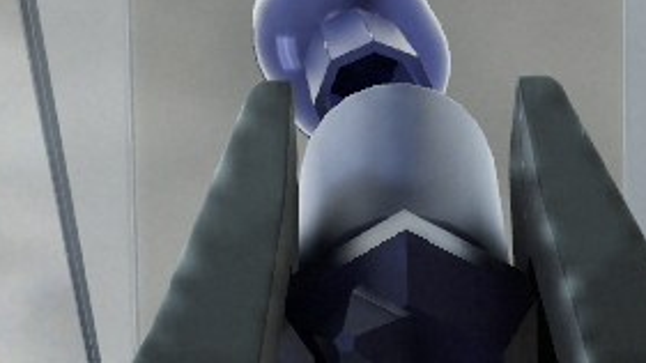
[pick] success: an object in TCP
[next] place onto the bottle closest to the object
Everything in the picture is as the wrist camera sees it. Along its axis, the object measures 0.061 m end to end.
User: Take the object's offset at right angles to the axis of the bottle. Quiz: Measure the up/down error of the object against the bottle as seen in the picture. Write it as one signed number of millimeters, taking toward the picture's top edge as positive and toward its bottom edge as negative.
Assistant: -2 mm
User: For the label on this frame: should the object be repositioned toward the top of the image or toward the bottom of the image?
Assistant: Top
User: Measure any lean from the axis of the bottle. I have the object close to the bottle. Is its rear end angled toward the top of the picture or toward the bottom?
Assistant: Bottom
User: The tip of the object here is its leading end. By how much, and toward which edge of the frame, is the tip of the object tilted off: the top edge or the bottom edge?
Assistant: 5.5° toward the top edge
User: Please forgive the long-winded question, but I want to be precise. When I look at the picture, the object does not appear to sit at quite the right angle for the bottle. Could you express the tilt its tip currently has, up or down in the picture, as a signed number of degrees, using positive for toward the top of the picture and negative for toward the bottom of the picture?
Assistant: +5.5°
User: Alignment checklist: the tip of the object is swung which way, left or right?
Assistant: right
